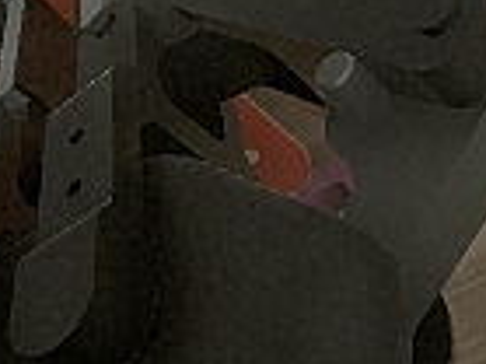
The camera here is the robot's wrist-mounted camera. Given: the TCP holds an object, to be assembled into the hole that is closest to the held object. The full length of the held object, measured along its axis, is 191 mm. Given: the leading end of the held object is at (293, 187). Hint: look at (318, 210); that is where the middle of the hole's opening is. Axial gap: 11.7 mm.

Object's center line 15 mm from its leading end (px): (256, 153)
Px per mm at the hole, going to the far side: 2.4
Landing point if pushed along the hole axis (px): (320, 213)
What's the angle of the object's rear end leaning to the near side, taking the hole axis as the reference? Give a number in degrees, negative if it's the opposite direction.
3
